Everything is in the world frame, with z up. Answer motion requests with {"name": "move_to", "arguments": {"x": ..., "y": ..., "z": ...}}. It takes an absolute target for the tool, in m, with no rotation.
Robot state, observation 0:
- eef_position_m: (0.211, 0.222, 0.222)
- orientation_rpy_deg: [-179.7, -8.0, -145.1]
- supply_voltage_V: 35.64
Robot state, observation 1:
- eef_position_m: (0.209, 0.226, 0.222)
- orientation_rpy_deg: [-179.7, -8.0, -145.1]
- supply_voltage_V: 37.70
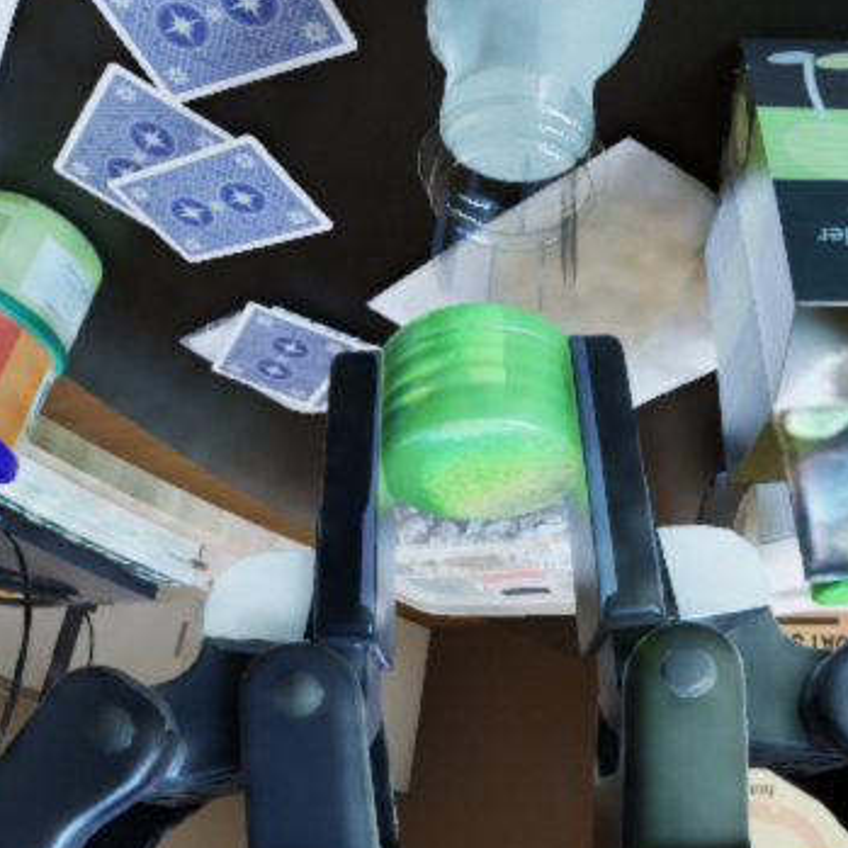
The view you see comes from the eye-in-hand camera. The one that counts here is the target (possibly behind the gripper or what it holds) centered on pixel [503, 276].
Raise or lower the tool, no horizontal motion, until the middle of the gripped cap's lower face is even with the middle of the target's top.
{"name": "move_to", "arguments": {"x": 0.209, "y": 0.226, "z": 0.210}}

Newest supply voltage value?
37.70 V

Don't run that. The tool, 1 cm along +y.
{"name": "move_to", "arguments": {"x": 0.209, "y": 0.236, "z": 0.222}}

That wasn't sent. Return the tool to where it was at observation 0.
{"name": "move_to", "arguments": {"x": 0.211, "y": 0.222, "z": 0.222}}
